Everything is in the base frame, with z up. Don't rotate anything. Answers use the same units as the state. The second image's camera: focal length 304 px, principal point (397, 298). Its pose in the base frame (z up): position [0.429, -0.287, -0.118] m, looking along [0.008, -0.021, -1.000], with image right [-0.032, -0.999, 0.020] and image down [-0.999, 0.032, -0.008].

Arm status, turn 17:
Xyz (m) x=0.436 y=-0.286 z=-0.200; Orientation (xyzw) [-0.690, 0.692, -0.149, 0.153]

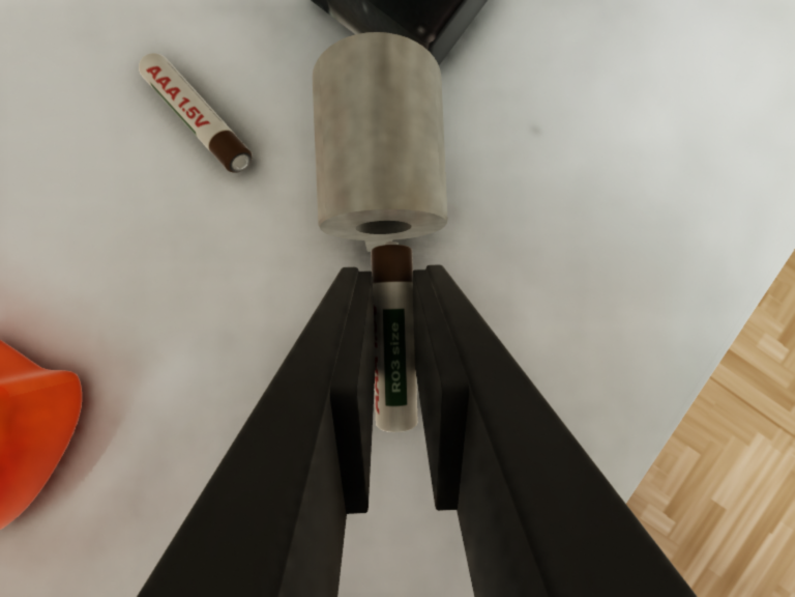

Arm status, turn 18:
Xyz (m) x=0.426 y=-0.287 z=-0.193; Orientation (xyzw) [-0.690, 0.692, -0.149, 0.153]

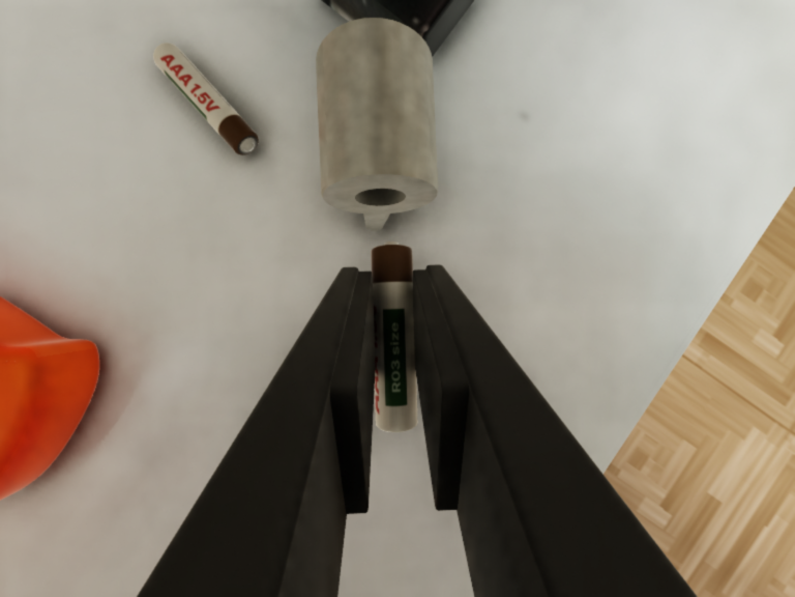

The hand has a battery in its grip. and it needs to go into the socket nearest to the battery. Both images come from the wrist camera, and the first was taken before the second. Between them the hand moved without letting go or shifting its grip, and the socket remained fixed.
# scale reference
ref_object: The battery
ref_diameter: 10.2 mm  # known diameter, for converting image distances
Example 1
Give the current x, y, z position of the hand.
x=0.426 y=-0.287 z=-0.193
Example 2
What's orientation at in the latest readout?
[-0.690, 0.692, -0.149, 0.153]
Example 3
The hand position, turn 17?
x=0.436 y=-0.286 z=-0.200
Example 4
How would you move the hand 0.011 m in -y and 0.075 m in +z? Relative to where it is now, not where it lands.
x=0.000 y=-0.011 z=0.075
